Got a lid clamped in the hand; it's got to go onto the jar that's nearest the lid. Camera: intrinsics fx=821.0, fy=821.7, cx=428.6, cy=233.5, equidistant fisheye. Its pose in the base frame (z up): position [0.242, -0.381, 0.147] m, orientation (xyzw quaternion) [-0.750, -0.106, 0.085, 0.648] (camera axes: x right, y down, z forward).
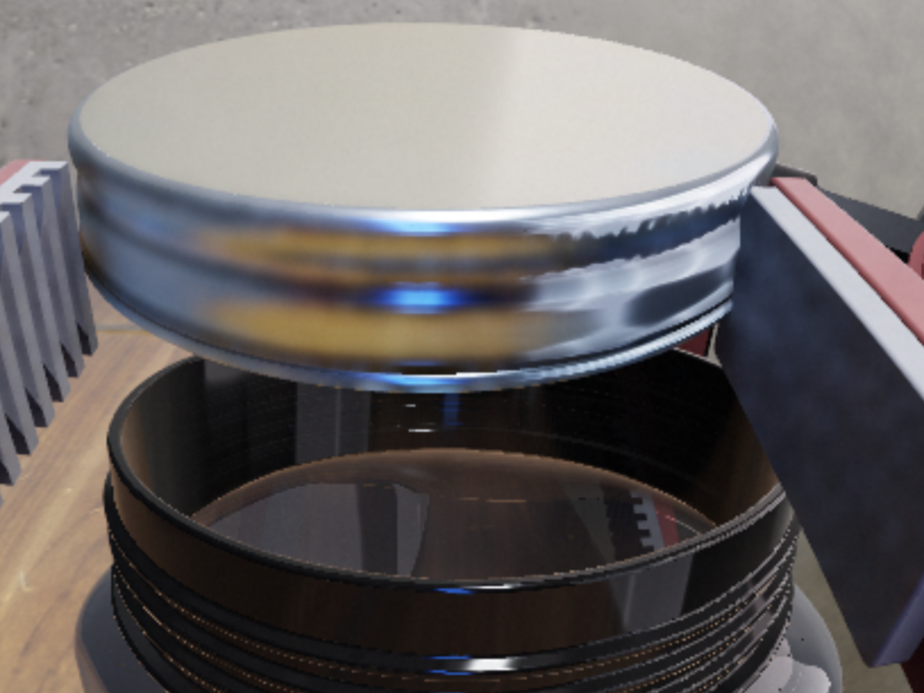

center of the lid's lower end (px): (427, 203)
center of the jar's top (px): (455, 401)
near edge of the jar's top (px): (463, 590)
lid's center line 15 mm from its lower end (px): (428, 86)
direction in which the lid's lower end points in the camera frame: [-0.01, 0.91, 0.41]
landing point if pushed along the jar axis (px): (425, 362)
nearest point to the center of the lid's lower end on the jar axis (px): (458, 219)
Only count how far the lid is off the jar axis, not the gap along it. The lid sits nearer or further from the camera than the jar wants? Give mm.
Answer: Further, 14.6 mm.
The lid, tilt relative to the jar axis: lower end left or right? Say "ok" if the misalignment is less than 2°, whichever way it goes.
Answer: ok
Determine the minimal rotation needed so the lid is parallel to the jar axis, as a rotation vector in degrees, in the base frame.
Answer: [-15, -4, 0]
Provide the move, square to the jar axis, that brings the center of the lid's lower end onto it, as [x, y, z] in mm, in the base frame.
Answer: [7.2, -13.2, 0.0]
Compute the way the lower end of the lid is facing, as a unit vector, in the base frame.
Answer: [-0.08, 0.26, -0.96]
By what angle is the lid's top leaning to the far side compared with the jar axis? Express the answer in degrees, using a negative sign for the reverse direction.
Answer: -15.9
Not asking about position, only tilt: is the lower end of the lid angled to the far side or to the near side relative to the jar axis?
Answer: far side
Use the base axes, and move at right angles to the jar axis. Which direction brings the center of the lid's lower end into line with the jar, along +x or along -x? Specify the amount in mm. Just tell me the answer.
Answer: +x, 7.2 mm
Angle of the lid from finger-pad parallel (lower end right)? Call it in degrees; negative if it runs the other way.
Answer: 0.7
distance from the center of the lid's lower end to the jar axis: 15.1 mm
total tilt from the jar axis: 15.9°
